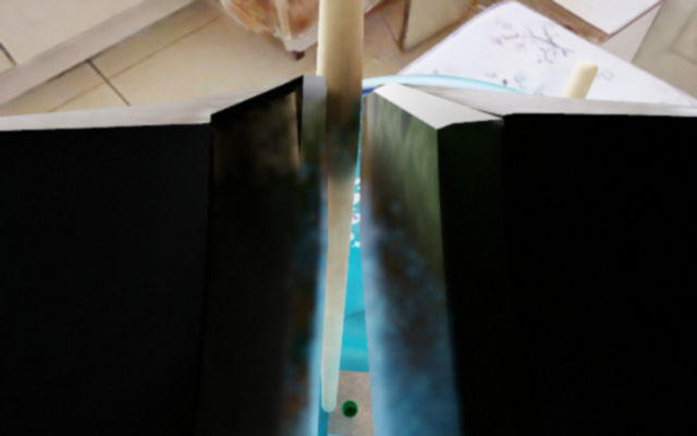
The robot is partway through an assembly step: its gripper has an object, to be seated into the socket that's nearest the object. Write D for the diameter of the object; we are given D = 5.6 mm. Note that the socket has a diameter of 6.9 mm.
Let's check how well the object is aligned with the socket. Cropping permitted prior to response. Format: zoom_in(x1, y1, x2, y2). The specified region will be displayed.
zoom_in(270, 326, 380, 436)
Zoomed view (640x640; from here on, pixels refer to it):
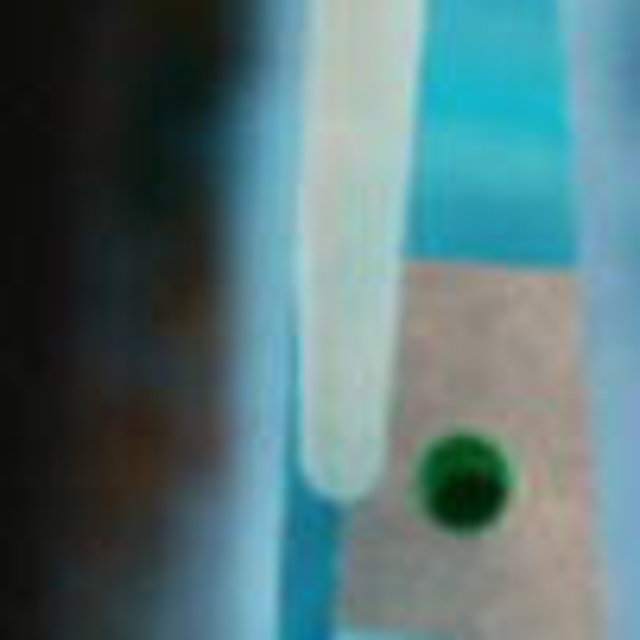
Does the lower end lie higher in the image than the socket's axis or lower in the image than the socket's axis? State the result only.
lower
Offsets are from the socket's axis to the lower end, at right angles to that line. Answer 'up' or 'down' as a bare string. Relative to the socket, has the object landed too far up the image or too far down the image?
down
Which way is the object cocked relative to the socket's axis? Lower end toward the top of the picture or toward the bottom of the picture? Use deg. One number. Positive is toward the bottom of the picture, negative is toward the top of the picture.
1
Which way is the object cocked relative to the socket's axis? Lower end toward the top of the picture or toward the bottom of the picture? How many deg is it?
down, 1 deg
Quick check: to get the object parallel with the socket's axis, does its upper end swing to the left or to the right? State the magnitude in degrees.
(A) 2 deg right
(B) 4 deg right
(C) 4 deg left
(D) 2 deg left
C
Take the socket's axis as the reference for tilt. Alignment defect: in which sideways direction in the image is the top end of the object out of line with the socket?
Right
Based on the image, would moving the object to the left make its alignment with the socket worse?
Yes
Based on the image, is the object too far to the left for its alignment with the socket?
Yes
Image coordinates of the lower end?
(342, 463)
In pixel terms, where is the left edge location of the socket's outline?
(420, 482)
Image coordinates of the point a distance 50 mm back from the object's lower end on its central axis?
(348, 275)
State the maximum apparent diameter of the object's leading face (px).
84 px
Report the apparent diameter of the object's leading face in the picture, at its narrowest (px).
80 px
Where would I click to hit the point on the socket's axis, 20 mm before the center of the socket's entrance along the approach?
(455, 432)
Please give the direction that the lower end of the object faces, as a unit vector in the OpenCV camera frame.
[-0.04, 0.52, 0.85]
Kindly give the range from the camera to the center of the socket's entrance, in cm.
24.8 cm
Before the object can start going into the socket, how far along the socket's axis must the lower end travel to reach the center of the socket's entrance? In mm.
Unclear when looking along the axis: roughly 23 to 48 mm. A side view would help.
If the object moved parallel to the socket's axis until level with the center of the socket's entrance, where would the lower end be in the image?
(367, 532)
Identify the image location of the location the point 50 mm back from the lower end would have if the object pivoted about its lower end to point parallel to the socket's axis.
(281, 292)
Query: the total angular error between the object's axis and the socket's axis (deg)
4 deg
